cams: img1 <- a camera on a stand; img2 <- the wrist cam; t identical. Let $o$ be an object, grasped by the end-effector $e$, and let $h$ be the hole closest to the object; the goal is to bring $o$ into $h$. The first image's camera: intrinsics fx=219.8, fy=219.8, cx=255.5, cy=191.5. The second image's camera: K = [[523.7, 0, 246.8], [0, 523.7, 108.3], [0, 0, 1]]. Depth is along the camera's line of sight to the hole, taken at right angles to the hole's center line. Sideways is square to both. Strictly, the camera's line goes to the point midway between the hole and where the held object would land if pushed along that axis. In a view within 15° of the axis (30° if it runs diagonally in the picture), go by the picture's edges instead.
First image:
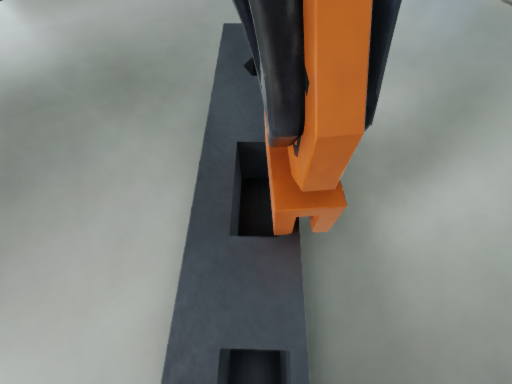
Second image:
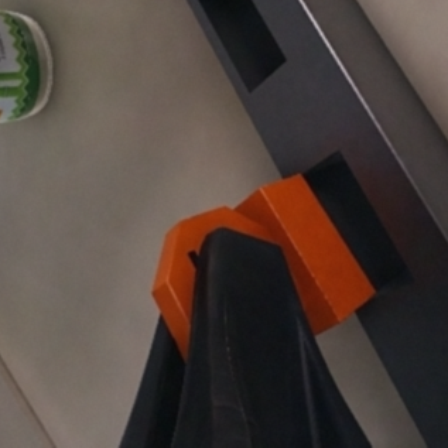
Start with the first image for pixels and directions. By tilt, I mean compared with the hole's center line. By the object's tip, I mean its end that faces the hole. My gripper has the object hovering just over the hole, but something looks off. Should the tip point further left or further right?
Further left.

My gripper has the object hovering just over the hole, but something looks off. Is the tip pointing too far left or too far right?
Too far right.

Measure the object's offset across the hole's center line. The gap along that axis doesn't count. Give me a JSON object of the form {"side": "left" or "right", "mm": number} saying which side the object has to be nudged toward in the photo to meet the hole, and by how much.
{"side": "left", "mm": 12.8}

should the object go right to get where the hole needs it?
no

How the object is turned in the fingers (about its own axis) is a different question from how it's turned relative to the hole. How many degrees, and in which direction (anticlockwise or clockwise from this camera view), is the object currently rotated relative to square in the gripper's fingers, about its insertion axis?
2.6°, anticlockwise

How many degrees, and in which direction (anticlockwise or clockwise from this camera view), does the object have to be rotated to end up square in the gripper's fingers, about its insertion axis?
2.6°, clockwise

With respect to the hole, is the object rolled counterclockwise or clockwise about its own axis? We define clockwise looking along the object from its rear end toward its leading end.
Counterclockwise

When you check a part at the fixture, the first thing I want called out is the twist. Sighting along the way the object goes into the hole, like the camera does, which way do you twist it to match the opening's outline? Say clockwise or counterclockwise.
clockwise
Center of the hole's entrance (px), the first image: [258, 183]
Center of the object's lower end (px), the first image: [293, 181]
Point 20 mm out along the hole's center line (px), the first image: [258, 151]
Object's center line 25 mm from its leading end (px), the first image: [301, 135]
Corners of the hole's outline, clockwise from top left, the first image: [237, 141], [282, 142], [285, 237], [229, 235]
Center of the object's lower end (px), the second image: [316, 244]
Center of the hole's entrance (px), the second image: [351, 225]
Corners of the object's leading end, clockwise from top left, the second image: [264, 202], [301, 173], [377, 292], [333, 316]
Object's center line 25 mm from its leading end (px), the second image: [268, 271]
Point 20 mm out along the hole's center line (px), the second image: [312, 247]
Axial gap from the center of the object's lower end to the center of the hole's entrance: 2.2 mm
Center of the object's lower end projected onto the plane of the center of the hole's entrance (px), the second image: [320, 242]
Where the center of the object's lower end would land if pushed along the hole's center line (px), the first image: [292, 184]
